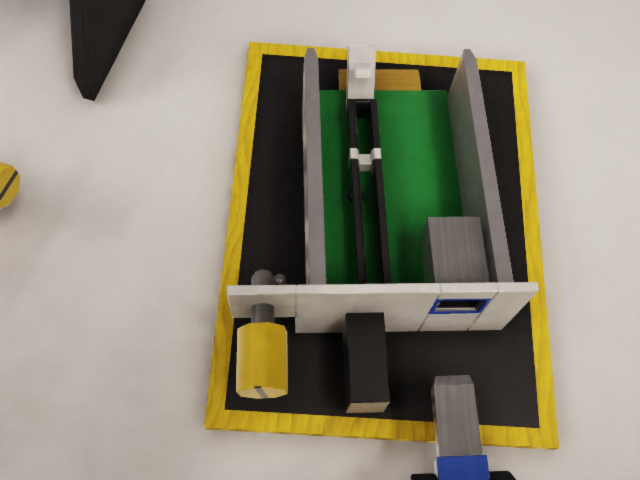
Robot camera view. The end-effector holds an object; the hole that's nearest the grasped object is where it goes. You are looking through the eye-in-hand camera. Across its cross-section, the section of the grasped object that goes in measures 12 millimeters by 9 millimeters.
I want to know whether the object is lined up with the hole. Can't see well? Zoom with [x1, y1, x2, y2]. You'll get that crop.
[310, 230, 560, 480]
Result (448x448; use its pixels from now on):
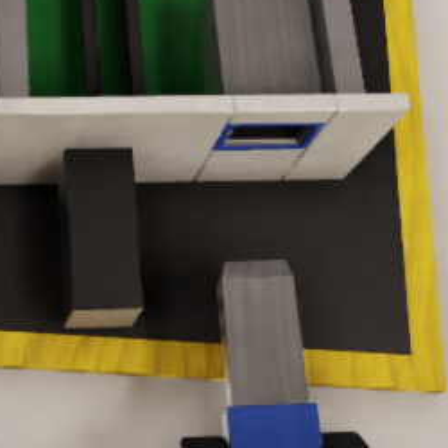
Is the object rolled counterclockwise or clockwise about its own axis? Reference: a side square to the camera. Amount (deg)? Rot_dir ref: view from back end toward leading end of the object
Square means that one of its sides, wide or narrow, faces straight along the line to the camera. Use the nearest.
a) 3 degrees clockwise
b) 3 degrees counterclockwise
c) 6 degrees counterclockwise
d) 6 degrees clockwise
d
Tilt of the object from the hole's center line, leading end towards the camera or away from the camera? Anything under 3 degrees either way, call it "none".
none
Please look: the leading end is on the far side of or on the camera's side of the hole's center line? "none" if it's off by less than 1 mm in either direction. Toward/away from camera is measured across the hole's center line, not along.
Far side
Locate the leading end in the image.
(252, 265)
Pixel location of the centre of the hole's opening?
(267, 137)
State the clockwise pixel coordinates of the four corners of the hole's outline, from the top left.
(235, 127), (314, 126), (298, 146), (223, 148)
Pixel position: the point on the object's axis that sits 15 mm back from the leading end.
(262, 357)
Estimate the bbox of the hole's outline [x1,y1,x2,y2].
[223, 126, 314, 148]
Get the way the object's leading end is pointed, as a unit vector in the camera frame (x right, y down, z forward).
[-0.02, -0.91, 0.42]
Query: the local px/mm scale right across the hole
5.9
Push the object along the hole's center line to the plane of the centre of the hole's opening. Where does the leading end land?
(238, 144)
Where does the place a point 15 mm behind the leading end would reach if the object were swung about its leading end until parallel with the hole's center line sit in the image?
(262, 357)
